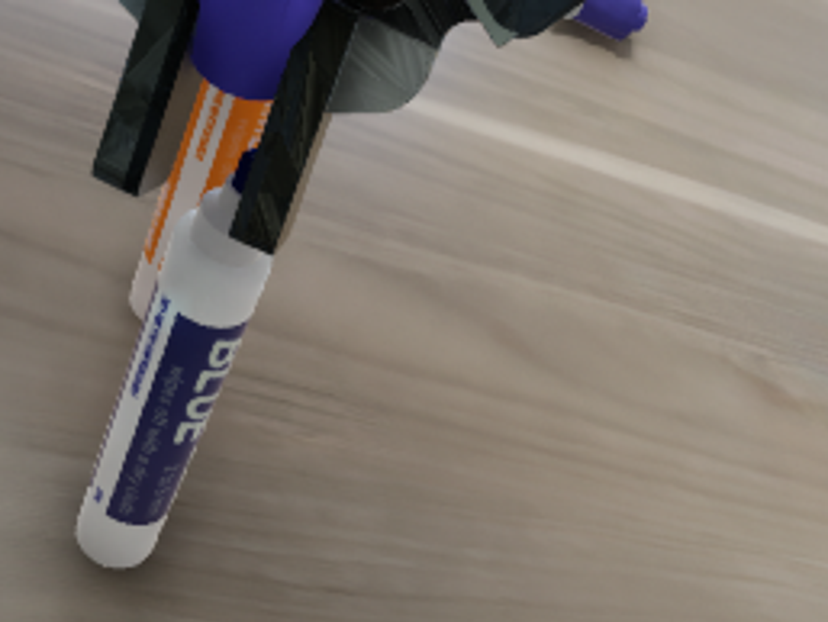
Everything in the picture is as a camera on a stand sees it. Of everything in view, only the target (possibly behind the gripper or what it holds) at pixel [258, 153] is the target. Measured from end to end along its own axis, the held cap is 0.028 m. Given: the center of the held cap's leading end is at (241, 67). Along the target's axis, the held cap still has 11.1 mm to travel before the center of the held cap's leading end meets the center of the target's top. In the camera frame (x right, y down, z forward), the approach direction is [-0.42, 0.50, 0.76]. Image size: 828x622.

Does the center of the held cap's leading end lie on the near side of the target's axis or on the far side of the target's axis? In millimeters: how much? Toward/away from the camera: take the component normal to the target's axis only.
Far side, 2.8 mm
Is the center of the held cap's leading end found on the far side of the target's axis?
Yes
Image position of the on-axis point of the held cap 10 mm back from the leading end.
(256, 8)
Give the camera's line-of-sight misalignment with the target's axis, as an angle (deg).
53 deg
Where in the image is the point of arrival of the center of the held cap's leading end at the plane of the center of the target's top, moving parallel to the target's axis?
(222, 124)
